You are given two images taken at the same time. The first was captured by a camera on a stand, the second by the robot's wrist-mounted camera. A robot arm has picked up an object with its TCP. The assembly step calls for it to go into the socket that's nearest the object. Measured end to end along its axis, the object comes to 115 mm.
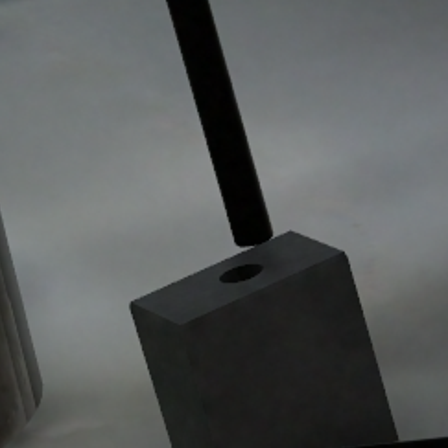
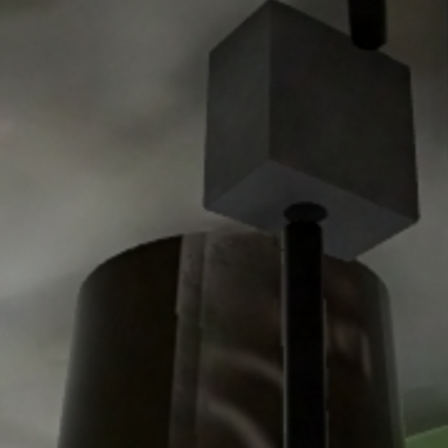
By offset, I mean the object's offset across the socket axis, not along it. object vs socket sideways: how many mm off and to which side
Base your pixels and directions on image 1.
2 mm, right
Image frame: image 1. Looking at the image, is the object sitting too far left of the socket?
No
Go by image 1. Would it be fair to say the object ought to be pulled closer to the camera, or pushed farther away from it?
pushed
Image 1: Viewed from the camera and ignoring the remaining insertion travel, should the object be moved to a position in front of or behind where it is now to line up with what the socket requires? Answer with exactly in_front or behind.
behind
